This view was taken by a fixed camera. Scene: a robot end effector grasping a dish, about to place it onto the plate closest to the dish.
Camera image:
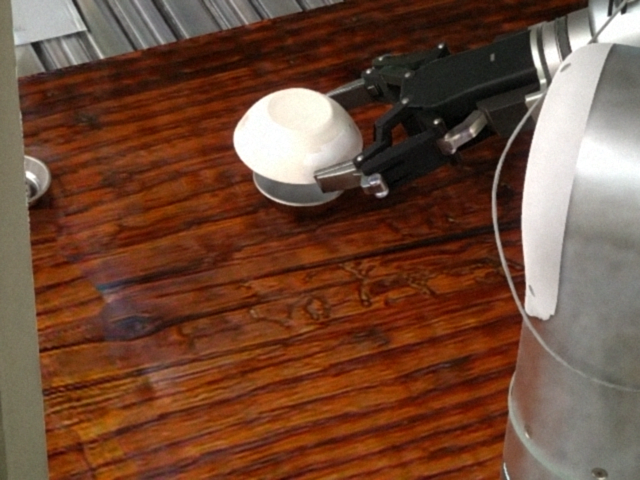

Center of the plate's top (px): x=301, y=174
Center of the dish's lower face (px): x=298, y=141
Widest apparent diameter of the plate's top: 97 px
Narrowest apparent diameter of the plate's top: 61 px
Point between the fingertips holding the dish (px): x=306, y=148
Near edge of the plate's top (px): x=300, y=205
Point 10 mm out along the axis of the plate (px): x=301, y=164
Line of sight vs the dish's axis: 49.1 deg
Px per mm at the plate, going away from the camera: 0.8
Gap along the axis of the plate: 36 mm
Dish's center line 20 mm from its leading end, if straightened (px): x=298, y=121
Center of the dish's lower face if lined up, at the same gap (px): x=302, y=138
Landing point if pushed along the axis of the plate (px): x=297, y=177

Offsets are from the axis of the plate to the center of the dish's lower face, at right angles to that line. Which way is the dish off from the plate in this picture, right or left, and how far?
Left, 3 mm

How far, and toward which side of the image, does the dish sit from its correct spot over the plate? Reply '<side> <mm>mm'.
left 3mm

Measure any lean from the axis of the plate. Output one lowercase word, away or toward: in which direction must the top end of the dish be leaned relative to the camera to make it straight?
away

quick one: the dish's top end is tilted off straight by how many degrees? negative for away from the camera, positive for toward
+2.7°

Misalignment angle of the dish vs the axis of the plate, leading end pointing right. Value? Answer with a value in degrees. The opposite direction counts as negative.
0.3

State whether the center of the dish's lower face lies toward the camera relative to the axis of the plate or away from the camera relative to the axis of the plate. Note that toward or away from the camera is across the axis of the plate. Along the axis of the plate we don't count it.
Toward

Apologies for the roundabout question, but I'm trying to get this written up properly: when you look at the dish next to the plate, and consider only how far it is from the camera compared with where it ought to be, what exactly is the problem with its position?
It's too close to the camera
